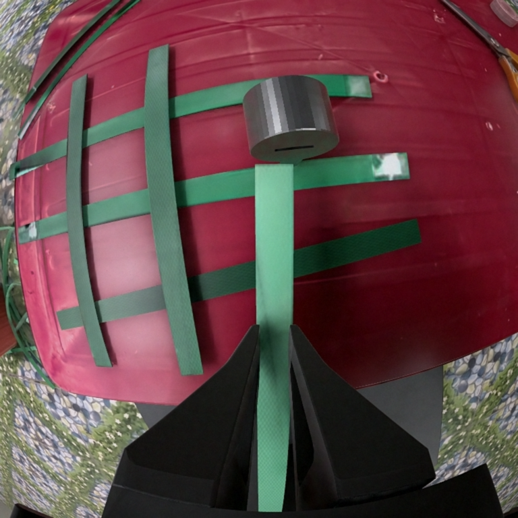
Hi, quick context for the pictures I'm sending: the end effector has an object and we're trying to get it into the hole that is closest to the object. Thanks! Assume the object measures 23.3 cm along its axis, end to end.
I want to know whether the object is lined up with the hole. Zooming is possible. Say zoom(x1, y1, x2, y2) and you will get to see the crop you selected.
zoom(160, 110, 340, 290)
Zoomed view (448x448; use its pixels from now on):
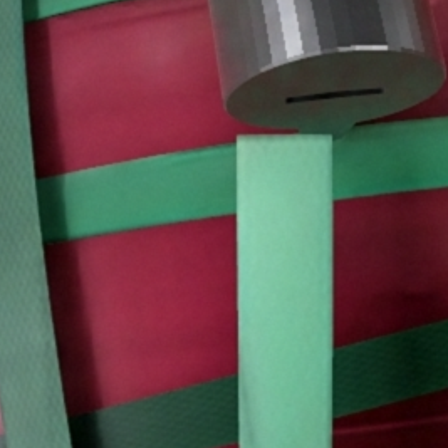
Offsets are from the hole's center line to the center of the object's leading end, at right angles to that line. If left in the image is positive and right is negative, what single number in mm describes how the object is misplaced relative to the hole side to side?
+10.1 mm
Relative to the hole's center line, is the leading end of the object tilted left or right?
Right
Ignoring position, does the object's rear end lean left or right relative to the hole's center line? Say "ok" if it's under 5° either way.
Left
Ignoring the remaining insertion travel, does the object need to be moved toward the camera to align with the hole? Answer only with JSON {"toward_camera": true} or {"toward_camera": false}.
{"toward_camera": false}
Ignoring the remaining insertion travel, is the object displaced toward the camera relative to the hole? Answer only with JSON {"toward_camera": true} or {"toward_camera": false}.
{"toward_camera": true}
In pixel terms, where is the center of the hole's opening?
(336, 94)
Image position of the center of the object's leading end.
(284, 135)
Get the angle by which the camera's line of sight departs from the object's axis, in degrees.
73
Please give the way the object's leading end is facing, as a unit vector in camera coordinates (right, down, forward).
[-0.01, -1.00, -0.06]
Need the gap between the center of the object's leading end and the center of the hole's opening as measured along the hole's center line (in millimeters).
8.9
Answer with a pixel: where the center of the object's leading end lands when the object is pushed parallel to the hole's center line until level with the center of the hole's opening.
(276, 86)
